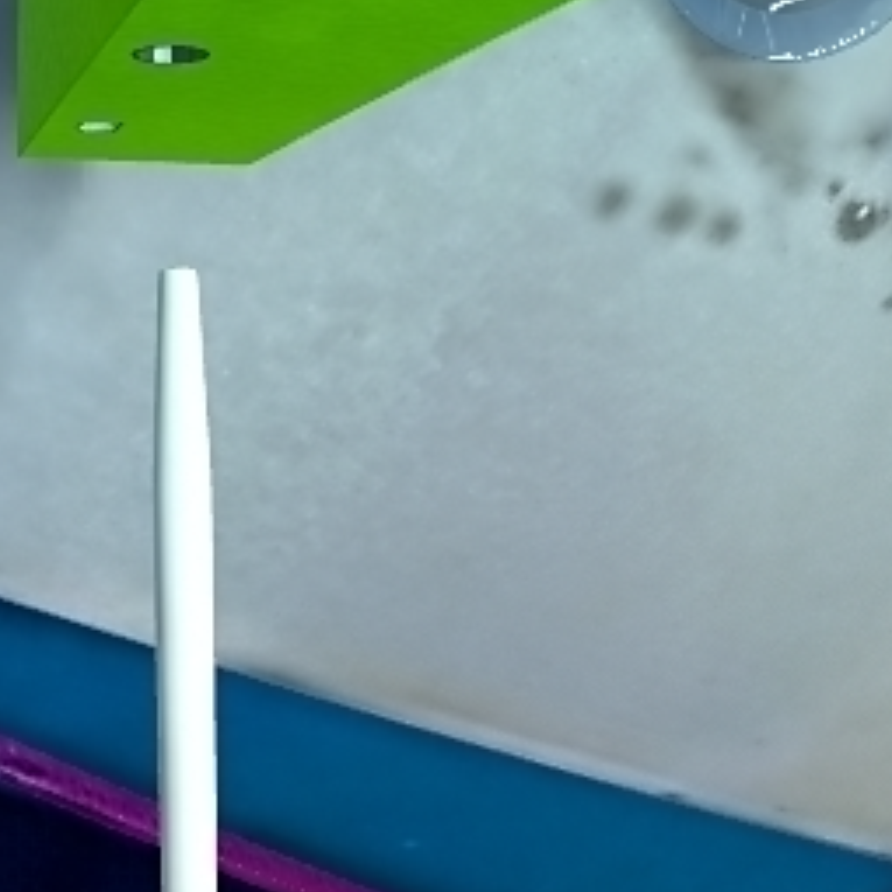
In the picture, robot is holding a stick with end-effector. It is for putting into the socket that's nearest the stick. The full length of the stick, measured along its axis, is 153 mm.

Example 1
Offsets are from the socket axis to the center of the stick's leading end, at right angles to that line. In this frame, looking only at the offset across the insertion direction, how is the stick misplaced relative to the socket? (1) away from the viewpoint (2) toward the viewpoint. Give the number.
1

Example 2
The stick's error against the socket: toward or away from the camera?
Away

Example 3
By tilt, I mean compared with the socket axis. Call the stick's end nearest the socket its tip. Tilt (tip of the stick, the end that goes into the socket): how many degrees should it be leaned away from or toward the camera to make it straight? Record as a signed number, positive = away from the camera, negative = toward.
-4°
